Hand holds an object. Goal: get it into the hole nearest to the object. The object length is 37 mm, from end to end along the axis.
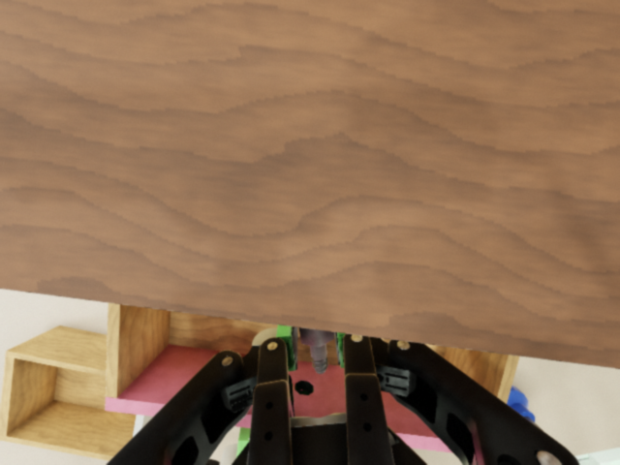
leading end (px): (320, 371)
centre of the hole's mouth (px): (304, 386)
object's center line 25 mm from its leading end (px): (316, 333)
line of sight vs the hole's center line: 51°
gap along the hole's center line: 9.0 mm
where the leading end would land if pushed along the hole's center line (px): (318, 384)
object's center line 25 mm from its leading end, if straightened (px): (326, 333)
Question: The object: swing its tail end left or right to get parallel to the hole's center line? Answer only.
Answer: right
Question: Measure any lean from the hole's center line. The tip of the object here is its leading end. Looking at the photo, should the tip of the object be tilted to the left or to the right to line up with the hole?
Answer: To the left.
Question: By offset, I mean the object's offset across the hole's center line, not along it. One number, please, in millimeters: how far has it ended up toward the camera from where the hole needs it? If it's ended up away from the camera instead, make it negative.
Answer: -4.2 mm
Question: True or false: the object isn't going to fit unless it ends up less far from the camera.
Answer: True
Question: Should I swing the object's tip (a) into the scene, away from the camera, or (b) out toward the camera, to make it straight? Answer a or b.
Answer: b
